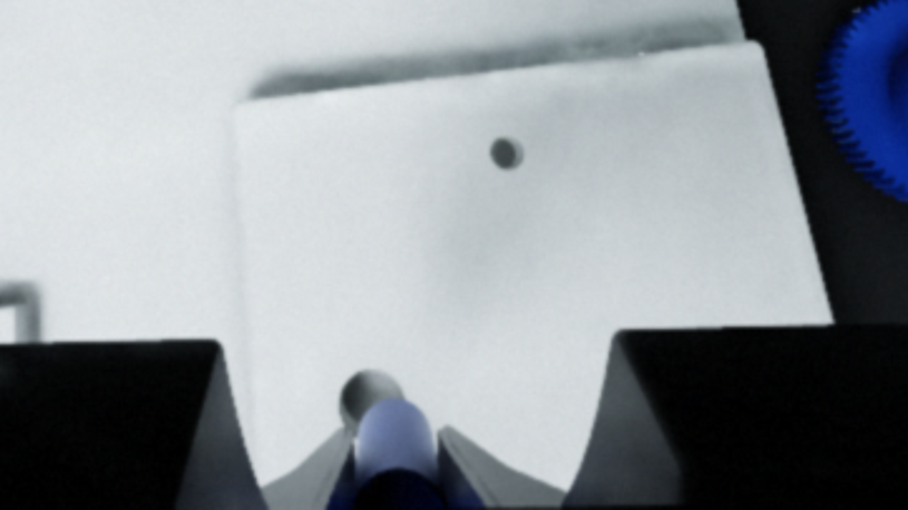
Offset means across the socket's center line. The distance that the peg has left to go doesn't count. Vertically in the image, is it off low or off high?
High
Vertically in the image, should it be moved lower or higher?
Lower
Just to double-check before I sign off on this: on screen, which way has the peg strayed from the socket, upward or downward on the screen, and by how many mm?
Upward, 3 mm
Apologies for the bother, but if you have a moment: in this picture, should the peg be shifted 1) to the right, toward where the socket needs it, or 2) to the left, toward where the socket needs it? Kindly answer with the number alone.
2
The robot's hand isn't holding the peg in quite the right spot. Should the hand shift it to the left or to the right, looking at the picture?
It should shift it to the left.
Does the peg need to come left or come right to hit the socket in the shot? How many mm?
Left, 5 mm
